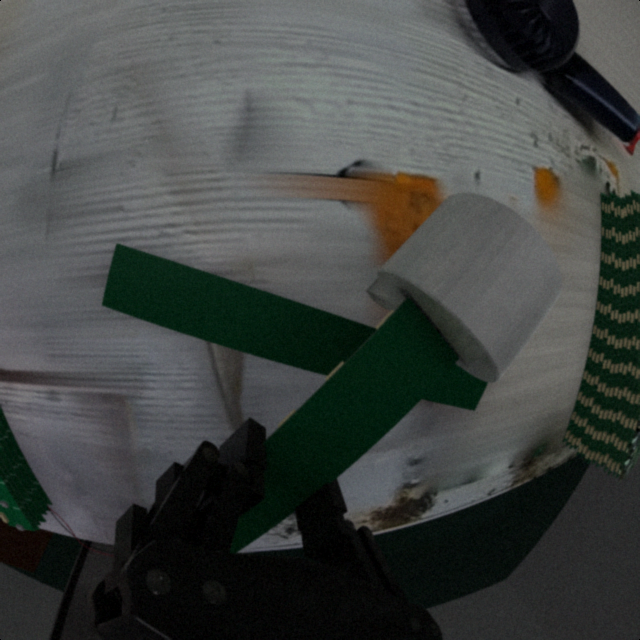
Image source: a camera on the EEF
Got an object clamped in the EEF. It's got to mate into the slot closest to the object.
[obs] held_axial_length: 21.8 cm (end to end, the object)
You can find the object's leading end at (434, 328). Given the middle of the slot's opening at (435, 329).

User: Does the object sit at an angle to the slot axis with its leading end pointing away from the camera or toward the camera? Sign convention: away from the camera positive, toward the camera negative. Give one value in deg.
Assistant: -1
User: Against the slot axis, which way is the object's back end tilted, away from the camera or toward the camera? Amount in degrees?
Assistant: 1 deg away
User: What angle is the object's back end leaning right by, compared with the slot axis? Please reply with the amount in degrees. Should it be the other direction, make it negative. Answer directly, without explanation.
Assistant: -1
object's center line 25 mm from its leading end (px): (381, 384)
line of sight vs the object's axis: 79 deg
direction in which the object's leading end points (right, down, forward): [0.69, -0.72, -0.04]
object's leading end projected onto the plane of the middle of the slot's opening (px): (435, 327)
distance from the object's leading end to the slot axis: 2.3 mm
